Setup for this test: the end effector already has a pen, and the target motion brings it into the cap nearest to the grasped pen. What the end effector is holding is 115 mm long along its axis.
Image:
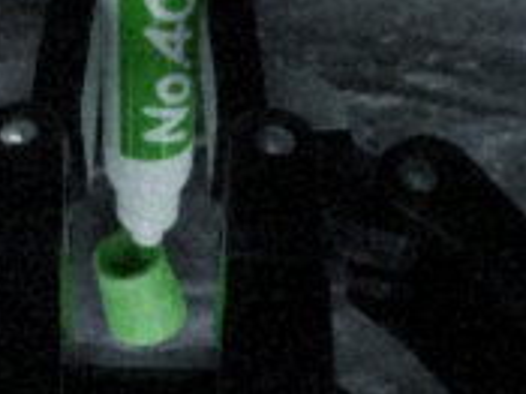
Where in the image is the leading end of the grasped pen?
x=146, y=254
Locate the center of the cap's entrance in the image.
x=127, y=253
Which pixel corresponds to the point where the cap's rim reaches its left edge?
x=99, y=261
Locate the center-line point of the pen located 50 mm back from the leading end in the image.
x=149, y=64
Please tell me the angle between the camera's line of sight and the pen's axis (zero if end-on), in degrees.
40.4°
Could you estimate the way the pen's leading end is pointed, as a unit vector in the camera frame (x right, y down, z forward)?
[-0.04, 0.85, 0.53]
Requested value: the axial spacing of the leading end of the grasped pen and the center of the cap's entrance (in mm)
8.3 mm
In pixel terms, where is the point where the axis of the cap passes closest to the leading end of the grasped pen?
x=119, y=227
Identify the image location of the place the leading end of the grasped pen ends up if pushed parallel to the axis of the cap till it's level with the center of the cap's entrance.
x=154, y=279
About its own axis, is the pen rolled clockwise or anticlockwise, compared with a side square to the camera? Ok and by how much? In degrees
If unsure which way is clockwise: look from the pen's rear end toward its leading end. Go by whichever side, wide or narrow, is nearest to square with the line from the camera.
Hard to tell from this view: somewhere between 24.0° clockwise and 6.0° anticlockwise. A closer look or another angle would help.
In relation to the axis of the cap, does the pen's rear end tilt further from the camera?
No
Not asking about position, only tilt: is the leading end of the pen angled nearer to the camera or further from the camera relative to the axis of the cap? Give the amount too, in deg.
Further, 3.6°
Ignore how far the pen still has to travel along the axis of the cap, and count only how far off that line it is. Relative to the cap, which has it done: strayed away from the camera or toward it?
toward
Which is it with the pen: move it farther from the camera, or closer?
Move it farther from the camera, 9.5 mm.
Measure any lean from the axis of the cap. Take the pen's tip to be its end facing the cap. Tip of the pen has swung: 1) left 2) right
1
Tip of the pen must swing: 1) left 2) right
2
